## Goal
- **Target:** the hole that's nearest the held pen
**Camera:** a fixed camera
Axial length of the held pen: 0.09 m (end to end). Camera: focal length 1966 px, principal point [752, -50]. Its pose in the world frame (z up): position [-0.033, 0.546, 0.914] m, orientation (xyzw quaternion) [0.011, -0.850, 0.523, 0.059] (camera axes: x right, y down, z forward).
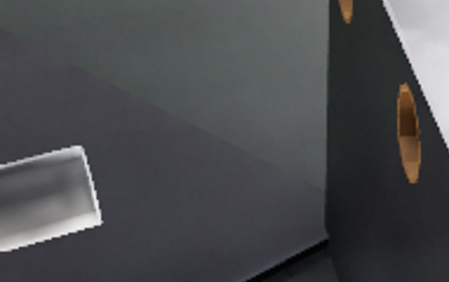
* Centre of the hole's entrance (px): [408, 133]
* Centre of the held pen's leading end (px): [91, 184]
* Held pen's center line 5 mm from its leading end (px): [45, 196]
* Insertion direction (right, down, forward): [0.93, -0.07, 0.37]
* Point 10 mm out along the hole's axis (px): [323, 142]
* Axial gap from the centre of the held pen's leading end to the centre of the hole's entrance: 35.4 mm
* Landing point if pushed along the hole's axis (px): [399, 150]
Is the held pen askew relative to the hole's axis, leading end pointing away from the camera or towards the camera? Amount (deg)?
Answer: Towards, 6°
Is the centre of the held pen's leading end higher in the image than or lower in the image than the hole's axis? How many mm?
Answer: Lower, 2.0 mm
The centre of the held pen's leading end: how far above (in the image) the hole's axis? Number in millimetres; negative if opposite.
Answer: -2.0
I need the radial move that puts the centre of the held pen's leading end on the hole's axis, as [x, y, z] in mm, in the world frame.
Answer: [-1.3, 3.9, 5.1]
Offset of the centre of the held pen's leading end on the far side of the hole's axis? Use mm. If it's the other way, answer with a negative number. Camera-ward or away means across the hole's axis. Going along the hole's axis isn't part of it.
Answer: 6.2
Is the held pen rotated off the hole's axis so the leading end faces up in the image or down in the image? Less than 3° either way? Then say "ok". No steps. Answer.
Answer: Up
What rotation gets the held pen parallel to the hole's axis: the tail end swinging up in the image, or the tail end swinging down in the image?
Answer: Up
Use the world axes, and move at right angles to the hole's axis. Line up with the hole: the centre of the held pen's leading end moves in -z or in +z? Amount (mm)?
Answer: +z, 5.1 mm
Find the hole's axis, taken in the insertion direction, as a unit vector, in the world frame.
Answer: [-0.95, -0.32, 0.00]
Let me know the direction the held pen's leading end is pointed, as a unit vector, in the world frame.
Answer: [-0.93, -0.33, 0.19]
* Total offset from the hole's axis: 6.5 mm
